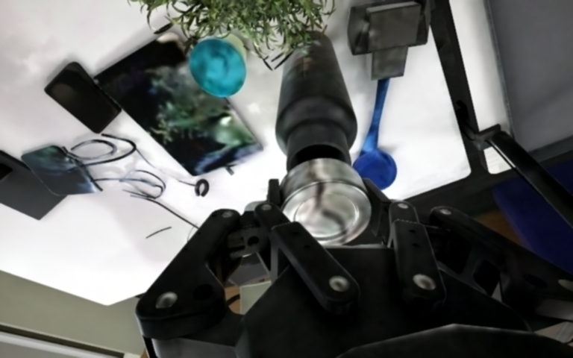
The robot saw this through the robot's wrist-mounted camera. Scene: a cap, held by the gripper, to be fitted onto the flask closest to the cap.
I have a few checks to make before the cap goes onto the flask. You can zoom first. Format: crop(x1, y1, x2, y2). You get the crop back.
crop(260, 120, 390, 250)
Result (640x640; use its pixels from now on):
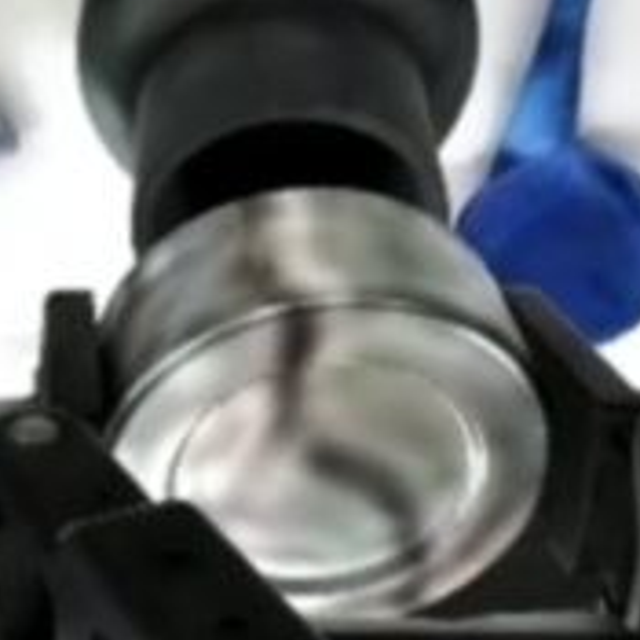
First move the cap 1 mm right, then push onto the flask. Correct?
No. Swing the cap's back end 6° left and 7° away from the camera, pivoting on its leading end. Then make that move, and slide it straight on.
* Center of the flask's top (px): [288, 235]
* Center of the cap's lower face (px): [294, 364]
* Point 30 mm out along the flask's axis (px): [301, 383]
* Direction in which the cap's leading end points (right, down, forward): [-0.05, -0.58, 0.81]
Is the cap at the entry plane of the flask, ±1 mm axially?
No
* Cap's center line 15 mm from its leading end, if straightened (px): [302, 452]
